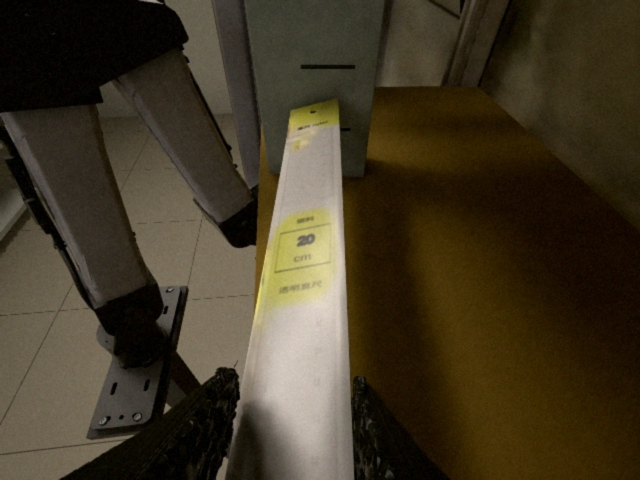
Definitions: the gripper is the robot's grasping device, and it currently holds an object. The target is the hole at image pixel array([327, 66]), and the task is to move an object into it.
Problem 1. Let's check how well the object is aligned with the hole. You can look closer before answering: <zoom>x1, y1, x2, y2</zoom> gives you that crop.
<zoom>230, 40, 400, 210</zoom>
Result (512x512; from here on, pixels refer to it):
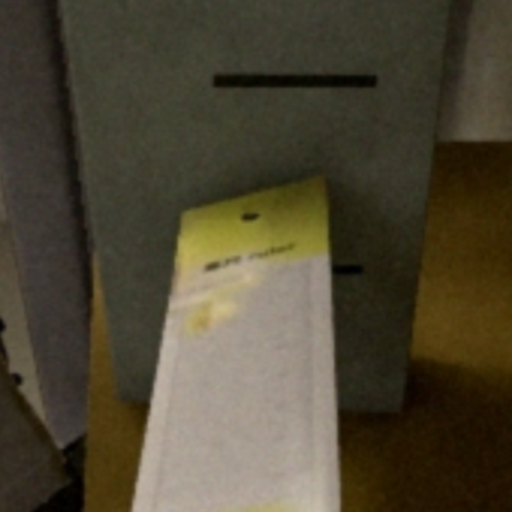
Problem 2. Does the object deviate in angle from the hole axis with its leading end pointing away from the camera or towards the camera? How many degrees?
0 degrees
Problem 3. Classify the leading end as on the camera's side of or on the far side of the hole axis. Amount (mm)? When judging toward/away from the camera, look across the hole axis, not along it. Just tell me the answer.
26.3 mm to the far side
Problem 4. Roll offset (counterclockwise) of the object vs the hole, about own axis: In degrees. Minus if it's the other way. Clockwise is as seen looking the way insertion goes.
15
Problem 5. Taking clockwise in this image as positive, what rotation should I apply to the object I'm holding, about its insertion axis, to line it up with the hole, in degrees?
+15°
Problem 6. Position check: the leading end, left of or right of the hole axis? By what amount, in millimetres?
9.4 mm left
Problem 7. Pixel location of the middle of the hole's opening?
(295, 80)
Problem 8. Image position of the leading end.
(253, 195)
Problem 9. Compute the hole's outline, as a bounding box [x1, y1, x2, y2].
[212, 73, 376, 87]
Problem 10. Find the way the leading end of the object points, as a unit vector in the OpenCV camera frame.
[0.02, -0.73, 0.68]
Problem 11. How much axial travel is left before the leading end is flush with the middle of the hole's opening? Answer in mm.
2.5 mm
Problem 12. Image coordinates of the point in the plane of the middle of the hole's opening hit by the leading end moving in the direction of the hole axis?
(253, 191)
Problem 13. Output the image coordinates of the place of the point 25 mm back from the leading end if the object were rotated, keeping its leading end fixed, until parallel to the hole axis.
(250, 241)
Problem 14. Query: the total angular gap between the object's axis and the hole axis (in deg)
1
